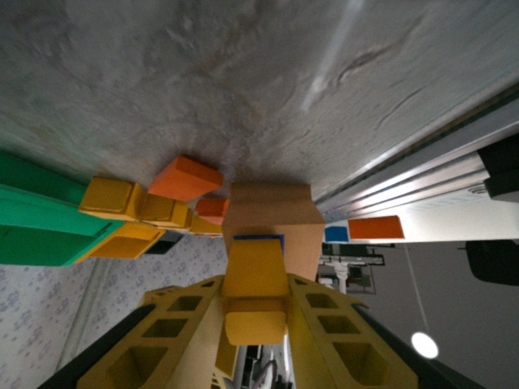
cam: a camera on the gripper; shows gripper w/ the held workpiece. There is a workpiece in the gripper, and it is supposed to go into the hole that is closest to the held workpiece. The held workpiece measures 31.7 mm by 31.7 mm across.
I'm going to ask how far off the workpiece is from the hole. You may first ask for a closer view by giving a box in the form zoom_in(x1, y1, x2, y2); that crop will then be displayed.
zoom_in(180, 190, 350, 360)
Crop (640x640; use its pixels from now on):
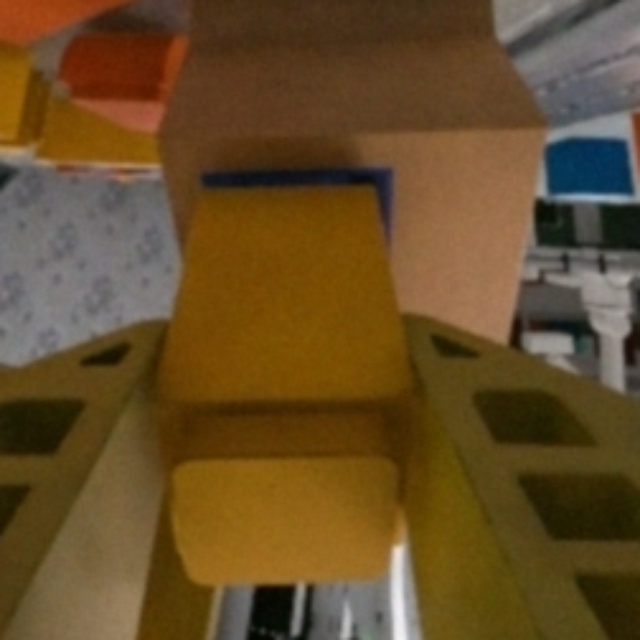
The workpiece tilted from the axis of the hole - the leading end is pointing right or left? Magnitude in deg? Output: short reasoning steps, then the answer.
Leading end at (288, 253)
30 mm back along its center line: (287, 414)
If it were straight, that would be at (282, 425)
The difference has a component of 4.7 px right
At about 6.97 px/mm, that's 4.7 / 6.97 = 0.7 mm
Its tail end leans asin(0.7 / 30) = 1° that way, so its leading end points left
=> 1 deg left
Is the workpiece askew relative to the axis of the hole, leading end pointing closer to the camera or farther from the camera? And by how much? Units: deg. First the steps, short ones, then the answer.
If it were straight, the workpiece would be seen about 50° from end-on
It's seen about 45° from end-on
Its tail end leans 50 - 45 = 5° closer to the camera, so its leading end points farther from the camera
=> 5 deg farther
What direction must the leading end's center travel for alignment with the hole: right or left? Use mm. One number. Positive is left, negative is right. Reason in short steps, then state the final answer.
Leading end at (288, 253), hole at (300, 238)
Gap along the axis ≈ 3.8 mm
Pushed straight in, it lands at (289, 237)
Its miss has a component of 11.7 px left
Scale that way ≈ 5.09 px/mm
Offset = 11.7 / 5.09 = 2.3 mm
=> -2.3
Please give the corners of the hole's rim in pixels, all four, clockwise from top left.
(208, 178), (385, 172), (382, 292), (226, 295)
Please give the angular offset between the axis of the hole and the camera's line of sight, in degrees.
49
